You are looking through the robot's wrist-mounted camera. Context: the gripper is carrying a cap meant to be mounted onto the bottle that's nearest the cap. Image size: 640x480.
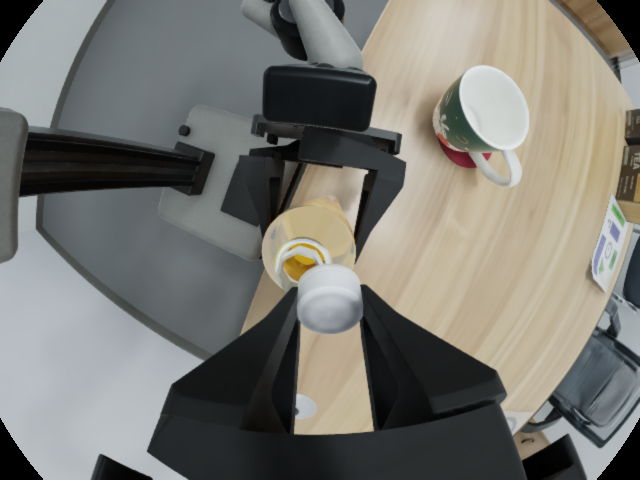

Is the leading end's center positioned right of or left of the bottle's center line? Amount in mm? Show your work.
Leading end at (329, 290), bottle at (299, 274)
Gap along the axis ≈ 7.2 mm
Pushed straight on, it lands at (329, 284)
Its miss has a component of 31.5 px right
Scale that way ≈ 2.03 px/mm
Offset = 31.5 / 2.03 = 15.5 mm
Final answer: Right, 15.5 mm
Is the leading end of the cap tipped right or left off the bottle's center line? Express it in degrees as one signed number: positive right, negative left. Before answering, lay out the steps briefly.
Leading end at (329, 290)
10 mm back along its center line: (329, 304)
If it were straight, that would be at (328, 298)
The difference has a component of 2.3 px right
At about 2.31 px/mm, that's 2.3 / 2.31 = 1.0 mm
Its back end leans asin(1.0 / 10) = 6° that way, so its leading end points left
Final answer: -6
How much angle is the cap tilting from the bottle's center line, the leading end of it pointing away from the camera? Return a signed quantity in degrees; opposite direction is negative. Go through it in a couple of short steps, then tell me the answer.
Leading end at (329, 290)
10 mm back along its center line: (329, 304)
If it were straight, that would be at (328, 298)
The difference has a component of 5.9 px farther from the camera
At about 2.09 px/mm, that's 5.9 / 2.09 = 2.8 mm
Its back end leans asin(2.8 / 10) = 16° that way, so its leading end points closer to the camera
Final answer: -16
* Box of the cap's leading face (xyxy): [297, 263, 361, 312]
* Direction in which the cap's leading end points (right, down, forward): [0.00, -0.48, 0.88]
